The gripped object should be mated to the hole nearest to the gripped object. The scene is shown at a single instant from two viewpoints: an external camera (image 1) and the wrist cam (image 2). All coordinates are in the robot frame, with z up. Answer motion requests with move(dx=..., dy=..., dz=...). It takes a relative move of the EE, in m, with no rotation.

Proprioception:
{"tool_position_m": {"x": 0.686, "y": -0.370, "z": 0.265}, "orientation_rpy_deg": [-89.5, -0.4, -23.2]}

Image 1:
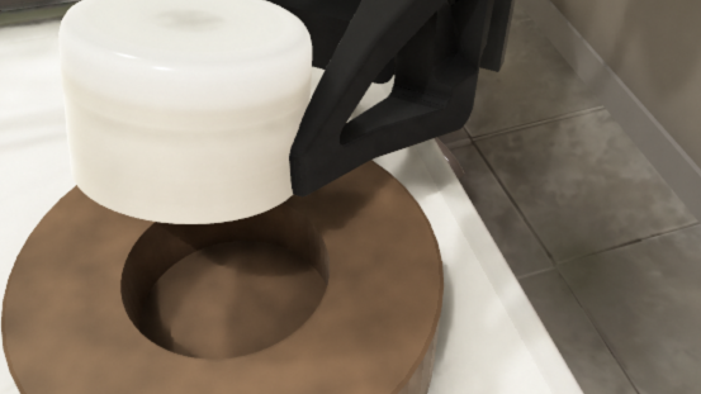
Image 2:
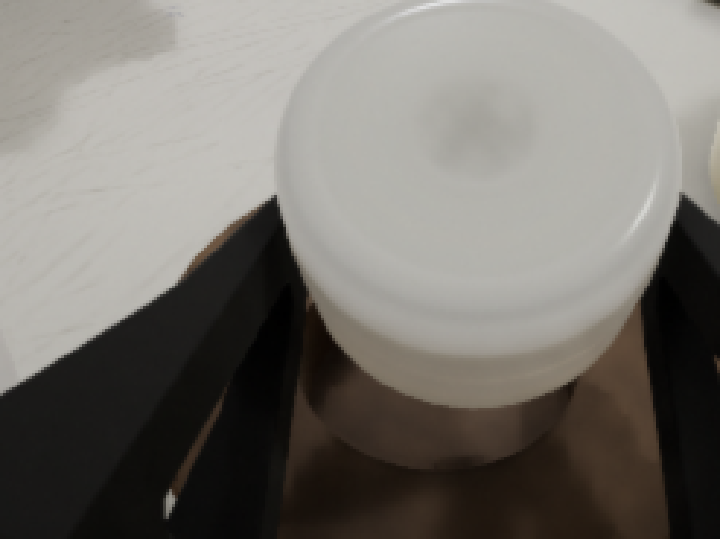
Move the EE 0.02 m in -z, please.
move(dx=0.000, dy=0.000, dz=-0.020)

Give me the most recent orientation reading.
[-89.5, -0.4, -23.2]
